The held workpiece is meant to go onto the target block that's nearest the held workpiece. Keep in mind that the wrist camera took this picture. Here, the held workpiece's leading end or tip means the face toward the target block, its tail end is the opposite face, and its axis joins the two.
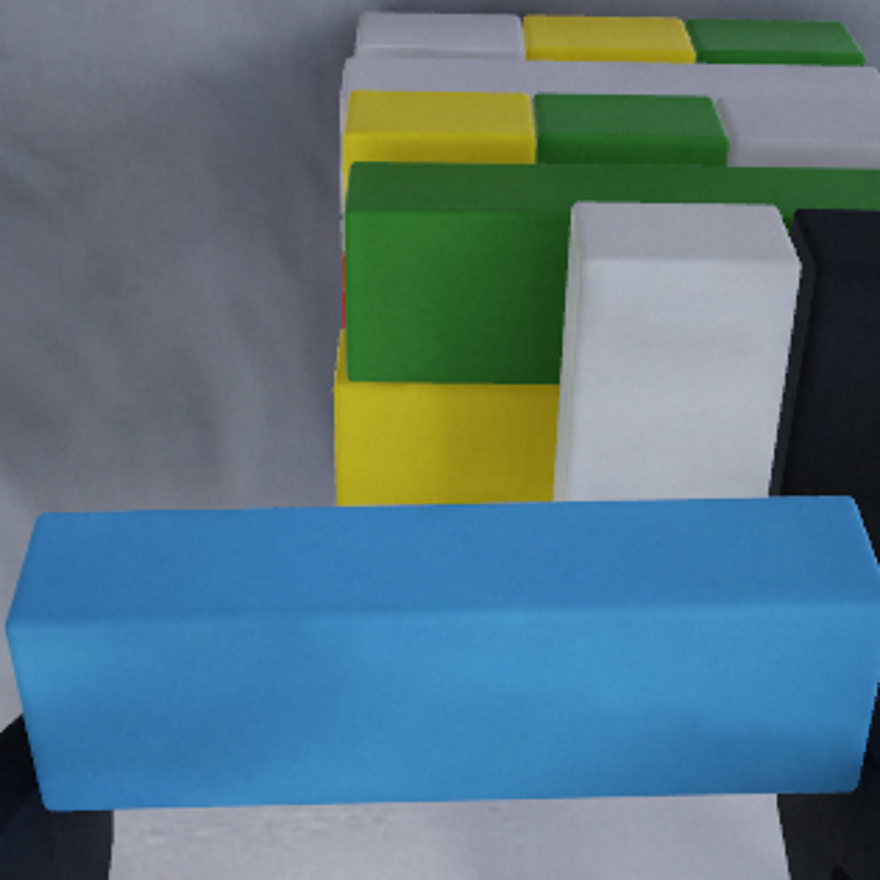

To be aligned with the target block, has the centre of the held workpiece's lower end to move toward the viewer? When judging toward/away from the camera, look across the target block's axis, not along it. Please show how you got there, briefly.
Leading end at (447, 595), target block at (444, 466)
Gap along the axis ≈ 31.6 mm
Pushed straight on, it lands at (446, 344)
Its miss has a component of 121.8 px toward the viewer
Scale that way ≈ 9.91 px/mm
Offset = 121.8 / 9.91 = 12.3 mm
=> No
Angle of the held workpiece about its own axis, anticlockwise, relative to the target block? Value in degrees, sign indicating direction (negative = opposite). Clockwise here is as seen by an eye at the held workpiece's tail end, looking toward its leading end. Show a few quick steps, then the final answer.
Across its leading end, its midline runs from (54, 604) to (838, 586)
Matched to the target block, that would run from (53, 599) to (837, 591)
So it's rolled about 1° anticlockwise
=> 1
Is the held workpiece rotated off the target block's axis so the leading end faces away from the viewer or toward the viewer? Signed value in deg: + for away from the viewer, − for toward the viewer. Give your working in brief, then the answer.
If it were straight, the held workpiece would be seen about 40° from end-on
It's seen about 44° from end-on
Its tail end leans 44 - 40 = 4° away from the viewer, so its leading end points toward the viewer
=> -4
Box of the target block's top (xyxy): [328, 384, 561, 544]
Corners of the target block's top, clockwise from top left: (328, 384), (561, 385), (553, 544), (334, 543)
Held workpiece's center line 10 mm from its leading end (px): (451, 713)
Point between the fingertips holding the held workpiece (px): (446, 737)
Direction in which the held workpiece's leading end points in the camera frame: [-0.02, -0.55, 0.84]
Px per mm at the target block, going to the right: 11.6
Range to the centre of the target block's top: 13.7 cm
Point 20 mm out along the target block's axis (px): (444, 621)
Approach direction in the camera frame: [0.00, -0.49, 0.87]
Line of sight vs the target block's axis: 36°
